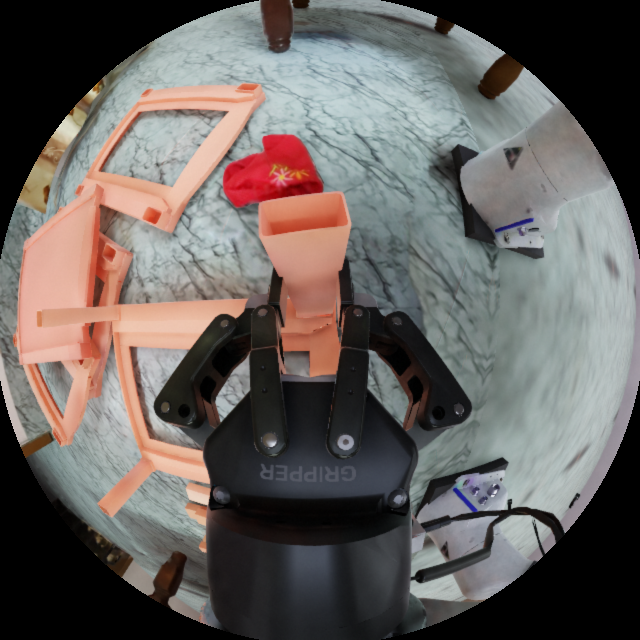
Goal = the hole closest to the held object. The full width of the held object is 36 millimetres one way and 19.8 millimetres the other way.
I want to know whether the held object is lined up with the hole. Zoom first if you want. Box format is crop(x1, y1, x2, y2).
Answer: crop(250, 250, 380, 380)
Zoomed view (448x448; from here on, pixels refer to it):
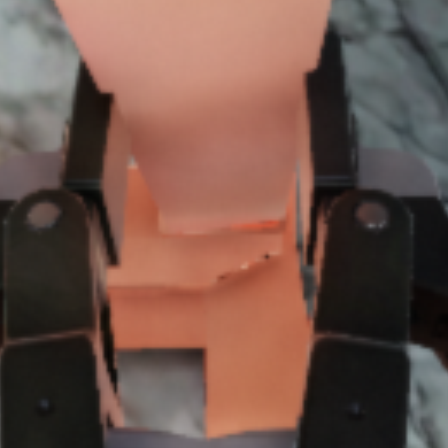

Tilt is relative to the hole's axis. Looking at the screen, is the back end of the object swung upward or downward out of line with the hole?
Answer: upward

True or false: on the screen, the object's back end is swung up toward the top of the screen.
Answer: True

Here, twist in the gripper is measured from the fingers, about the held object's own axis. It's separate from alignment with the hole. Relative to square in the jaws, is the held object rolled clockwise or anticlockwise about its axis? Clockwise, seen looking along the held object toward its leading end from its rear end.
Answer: anticlockwise

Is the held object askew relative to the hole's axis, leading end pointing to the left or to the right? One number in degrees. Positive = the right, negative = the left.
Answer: 2

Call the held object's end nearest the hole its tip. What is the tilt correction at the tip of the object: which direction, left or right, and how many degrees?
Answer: Left, 2°

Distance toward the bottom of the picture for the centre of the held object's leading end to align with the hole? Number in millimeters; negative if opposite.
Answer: 0

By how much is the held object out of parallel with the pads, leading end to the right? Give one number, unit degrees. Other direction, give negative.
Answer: 1

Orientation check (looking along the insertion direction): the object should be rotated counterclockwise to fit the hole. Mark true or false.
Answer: False
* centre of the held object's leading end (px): (223, 195)
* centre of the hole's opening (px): (223, 196)
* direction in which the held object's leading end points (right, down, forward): [0.01, 0.18, 0.98]

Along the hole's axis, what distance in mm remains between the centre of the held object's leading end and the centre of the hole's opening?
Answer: Unclear from nearly end-on: probably 0 to 12 mm. A look from the side would settle it.
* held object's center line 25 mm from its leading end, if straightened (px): (224, 196)
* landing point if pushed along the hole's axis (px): (223, 195)
